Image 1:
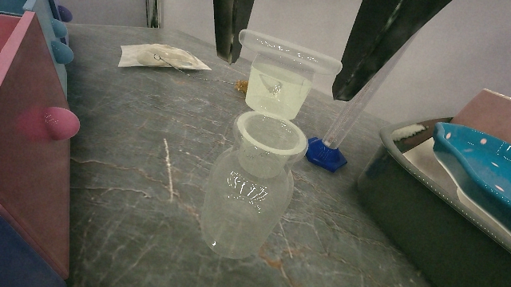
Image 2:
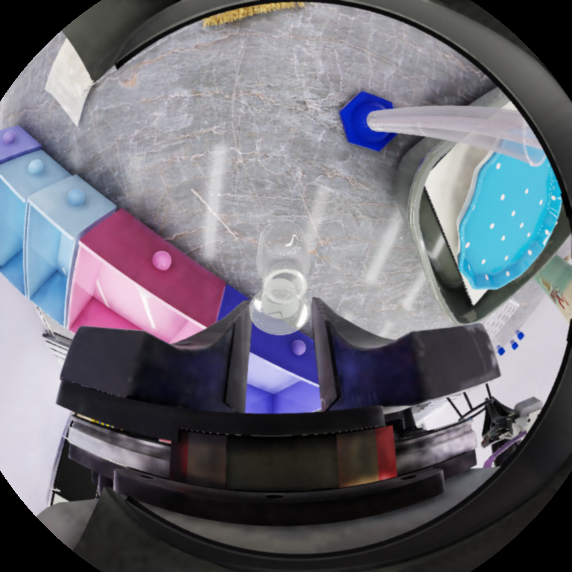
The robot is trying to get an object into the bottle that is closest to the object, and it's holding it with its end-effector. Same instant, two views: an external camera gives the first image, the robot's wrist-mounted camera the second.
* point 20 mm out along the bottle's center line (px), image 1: (290, 87)
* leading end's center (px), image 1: (270, 106)
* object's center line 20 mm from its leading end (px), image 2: (279, 310)
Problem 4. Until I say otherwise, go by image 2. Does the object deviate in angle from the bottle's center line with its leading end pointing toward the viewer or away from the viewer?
away
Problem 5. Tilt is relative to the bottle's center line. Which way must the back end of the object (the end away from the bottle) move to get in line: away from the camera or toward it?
Away from the camera
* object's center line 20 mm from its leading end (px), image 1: (288, 57)
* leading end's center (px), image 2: (279, 292)
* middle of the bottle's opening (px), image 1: (272, 130)
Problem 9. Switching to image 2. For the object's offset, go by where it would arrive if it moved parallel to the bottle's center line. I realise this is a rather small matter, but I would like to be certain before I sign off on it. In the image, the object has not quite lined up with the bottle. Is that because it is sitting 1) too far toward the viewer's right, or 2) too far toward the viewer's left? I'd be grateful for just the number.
2
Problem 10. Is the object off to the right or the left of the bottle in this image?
The left
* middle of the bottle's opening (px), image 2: (285, 287)
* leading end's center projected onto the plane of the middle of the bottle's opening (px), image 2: (279, 284)
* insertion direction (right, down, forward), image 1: [-0.27, 0.76, 0.58]
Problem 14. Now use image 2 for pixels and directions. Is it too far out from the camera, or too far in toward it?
Too far in toward the camera, 2.8 mm.
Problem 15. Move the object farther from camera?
Yes
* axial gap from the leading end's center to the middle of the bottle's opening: 8.9 mm
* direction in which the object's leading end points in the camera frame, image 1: [-0.27, 0.81, 0.52]
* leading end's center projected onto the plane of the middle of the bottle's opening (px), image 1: (264, 124)
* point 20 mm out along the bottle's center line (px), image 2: (286, 305)
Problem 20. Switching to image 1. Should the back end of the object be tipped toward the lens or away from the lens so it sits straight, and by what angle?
Toward the lens, 4°
